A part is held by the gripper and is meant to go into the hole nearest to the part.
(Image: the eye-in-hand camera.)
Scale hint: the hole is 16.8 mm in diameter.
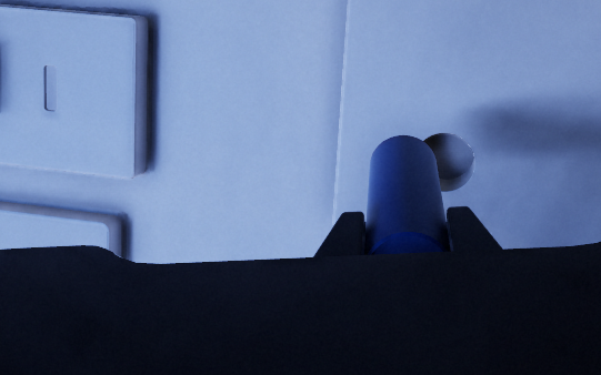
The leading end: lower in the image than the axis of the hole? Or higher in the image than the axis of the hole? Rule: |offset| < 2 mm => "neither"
higher

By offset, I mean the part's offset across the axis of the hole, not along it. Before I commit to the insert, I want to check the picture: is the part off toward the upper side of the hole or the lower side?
It's off toward the upper side in the picture.

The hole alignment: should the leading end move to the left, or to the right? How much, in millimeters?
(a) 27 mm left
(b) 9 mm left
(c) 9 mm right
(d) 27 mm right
c

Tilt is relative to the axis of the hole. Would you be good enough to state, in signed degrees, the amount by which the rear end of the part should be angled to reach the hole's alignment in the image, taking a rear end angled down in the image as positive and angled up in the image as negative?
-9°

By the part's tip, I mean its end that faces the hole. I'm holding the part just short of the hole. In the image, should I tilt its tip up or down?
Down

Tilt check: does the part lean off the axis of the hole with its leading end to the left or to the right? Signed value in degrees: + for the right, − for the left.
-7

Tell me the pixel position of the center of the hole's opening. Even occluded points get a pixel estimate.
(444, 162)

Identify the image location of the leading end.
(403, 165)

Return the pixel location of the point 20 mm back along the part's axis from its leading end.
(404, 201)

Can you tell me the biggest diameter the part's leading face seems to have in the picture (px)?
67

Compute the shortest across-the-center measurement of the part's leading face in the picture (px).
61

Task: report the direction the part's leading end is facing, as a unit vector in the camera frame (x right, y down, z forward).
[0.03, -0.33, 0.94]

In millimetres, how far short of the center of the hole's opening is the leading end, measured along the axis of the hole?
Unclear when looking along the axis: probably 22 to 43 mm. A side view would settle it.

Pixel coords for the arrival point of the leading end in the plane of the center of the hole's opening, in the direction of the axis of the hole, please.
(414, 139)

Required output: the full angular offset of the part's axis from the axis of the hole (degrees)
11
